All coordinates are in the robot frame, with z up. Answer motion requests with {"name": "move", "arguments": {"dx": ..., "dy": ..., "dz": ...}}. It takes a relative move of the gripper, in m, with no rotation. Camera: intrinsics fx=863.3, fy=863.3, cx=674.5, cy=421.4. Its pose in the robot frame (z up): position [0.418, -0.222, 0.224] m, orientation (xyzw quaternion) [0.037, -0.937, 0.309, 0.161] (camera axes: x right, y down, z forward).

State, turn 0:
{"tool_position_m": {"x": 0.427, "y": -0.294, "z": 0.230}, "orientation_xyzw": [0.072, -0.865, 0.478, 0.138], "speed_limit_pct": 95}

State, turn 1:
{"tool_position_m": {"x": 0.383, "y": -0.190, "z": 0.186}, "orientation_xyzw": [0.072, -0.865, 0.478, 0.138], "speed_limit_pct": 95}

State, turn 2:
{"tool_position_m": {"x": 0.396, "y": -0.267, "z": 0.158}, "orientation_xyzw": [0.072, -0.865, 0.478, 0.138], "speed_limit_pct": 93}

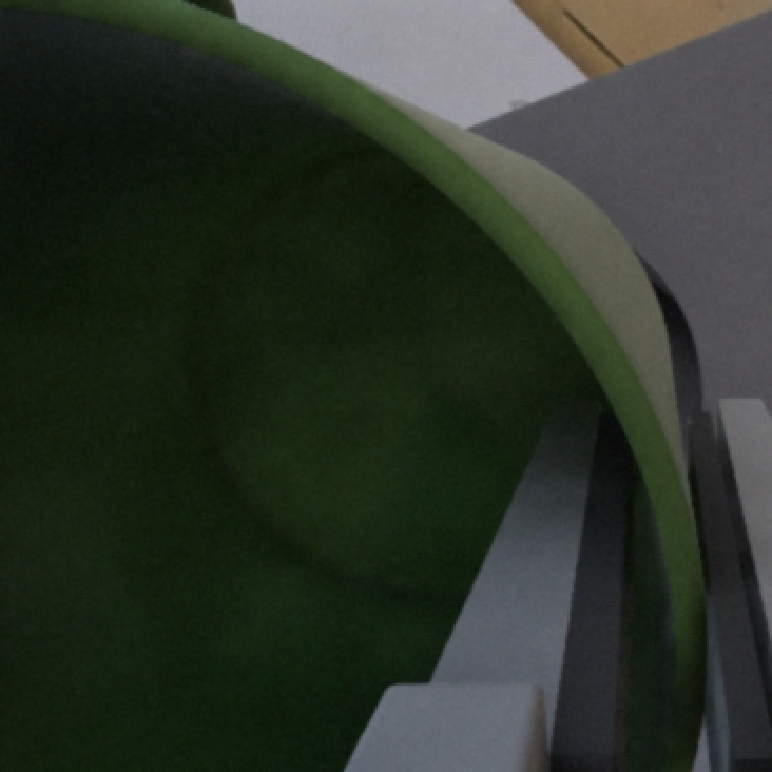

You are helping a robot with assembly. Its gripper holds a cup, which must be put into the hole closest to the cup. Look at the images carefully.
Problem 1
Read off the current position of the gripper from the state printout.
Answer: {"x": 0.396, "y": -0.267, "z": 0.158}

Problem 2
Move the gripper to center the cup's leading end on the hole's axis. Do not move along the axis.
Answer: {"name": "move", "arguments": {"dx": 0.000, "dy": -0.001, "dz": 0.000}}
